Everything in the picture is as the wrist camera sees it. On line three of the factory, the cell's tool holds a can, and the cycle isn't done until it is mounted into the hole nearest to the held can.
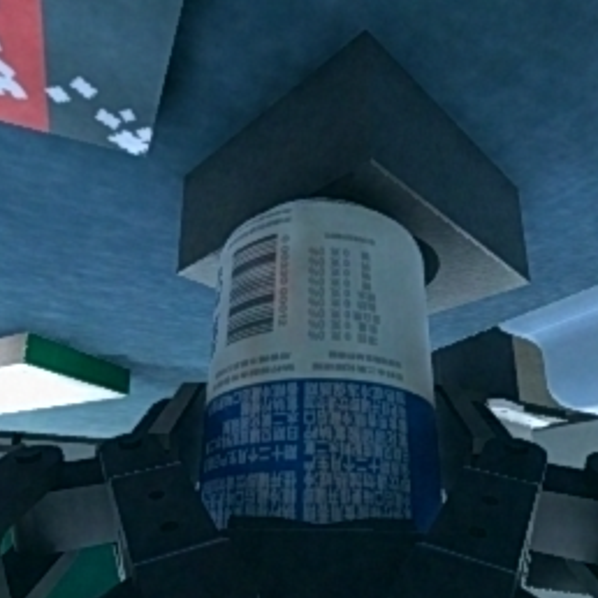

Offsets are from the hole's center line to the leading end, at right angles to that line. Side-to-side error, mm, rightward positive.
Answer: -10 mm
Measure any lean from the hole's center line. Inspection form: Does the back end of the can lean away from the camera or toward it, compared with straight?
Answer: The back end leans 5.6° toward the camera.
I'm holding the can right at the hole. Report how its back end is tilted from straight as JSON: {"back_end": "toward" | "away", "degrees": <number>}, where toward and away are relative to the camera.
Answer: {"back_end": "toward", "degrees": 5.6}
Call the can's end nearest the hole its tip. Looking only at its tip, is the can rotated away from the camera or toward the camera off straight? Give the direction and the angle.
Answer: Away from the camera, 5.6°
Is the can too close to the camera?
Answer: Yes.
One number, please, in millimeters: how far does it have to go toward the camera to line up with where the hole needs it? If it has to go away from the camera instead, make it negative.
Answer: -30 mm
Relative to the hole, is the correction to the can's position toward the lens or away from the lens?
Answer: Away from the lens
